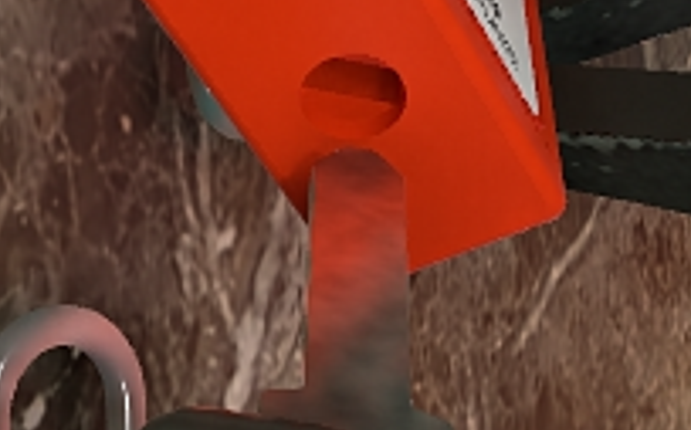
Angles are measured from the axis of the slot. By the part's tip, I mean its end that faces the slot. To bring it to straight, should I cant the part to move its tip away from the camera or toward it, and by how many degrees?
Tip toward the camera, 4.8°
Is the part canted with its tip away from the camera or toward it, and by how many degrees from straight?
Tip away from the camera, 4.8°
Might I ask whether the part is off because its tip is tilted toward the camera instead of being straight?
No
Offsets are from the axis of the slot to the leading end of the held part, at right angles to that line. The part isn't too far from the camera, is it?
Yes, it is.
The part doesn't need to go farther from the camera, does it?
No, it doesn't.
